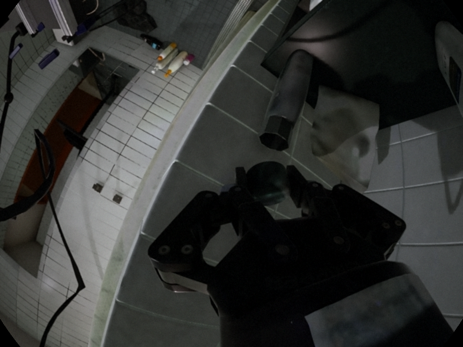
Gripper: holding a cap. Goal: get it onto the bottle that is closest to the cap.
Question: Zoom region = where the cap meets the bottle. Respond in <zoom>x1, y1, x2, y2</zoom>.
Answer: <zoom>210, 100, 320, 210</zoom>
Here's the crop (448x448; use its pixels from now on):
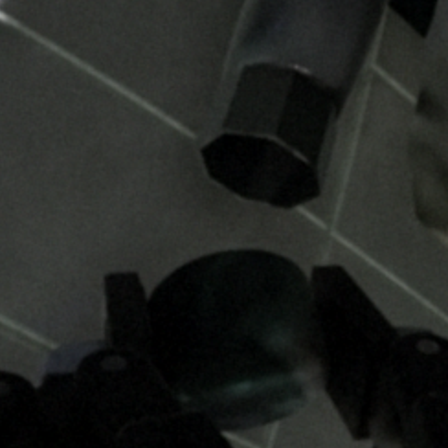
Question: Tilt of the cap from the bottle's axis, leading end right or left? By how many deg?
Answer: Left, 24 degrees
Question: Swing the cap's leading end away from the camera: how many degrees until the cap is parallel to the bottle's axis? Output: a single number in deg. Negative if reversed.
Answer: -16
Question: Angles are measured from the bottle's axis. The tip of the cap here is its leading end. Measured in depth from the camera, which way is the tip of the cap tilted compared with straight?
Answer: Away from the camera
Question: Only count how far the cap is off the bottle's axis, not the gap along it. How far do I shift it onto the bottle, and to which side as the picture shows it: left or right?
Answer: 2 mm to the left
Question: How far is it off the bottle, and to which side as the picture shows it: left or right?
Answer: 2 mm to the right
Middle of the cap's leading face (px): [227, 298]
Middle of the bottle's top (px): [258, 171]
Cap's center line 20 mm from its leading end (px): [242, 380]
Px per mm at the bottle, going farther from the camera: 2.3
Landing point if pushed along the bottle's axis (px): [267, 174]
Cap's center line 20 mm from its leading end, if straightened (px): [198, 384]
